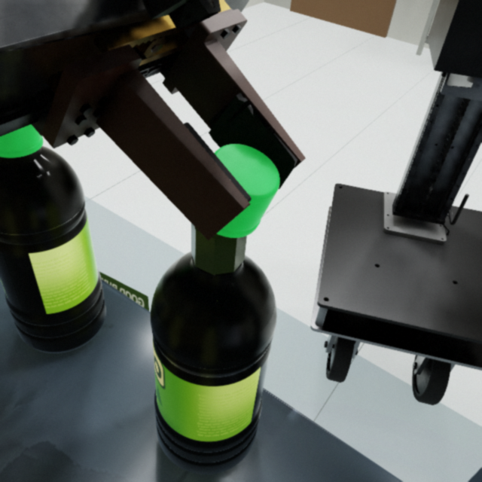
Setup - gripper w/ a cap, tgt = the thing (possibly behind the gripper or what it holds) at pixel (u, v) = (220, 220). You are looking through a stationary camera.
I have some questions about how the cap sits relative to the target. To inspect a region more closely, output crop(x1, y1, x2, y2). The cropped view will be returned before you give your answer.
crop(120, 120, 280, 280)
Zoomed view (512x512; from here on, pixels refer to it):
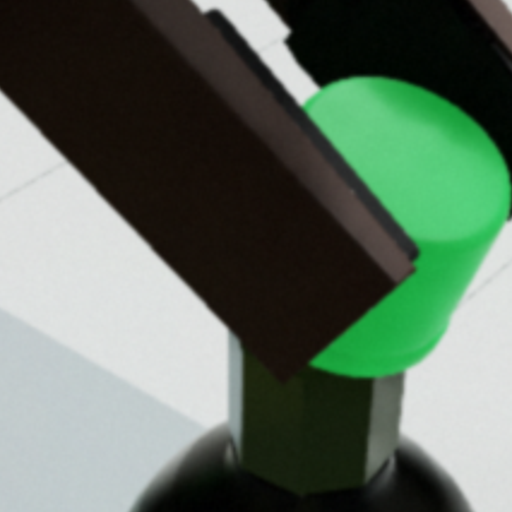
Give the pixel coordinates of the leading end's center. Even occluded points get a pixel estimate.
[340, 285]
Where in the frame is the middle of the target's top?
[320, 320]
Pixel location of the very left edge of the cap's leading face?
[230, 256]
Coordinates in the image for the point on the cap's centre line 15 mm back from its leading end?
[379, 211]
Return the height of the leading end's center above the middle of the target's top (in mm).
6.7
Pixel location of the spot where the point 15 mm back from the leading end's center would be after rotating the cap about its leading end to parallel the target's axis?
[346, 192]
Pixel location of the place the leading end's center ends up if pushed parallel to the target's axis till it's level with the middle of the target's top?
[337, 325]
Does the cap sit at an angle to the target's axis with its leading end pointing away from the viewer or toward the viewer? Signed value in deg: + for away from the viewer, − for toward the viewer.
10
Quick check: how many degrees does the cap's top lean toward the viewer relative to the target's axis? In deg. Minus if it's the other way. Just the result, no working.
10
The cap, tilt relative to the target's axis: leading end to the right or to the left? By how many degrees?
16° left
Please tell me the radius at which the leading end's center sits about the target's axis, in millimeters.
2.4
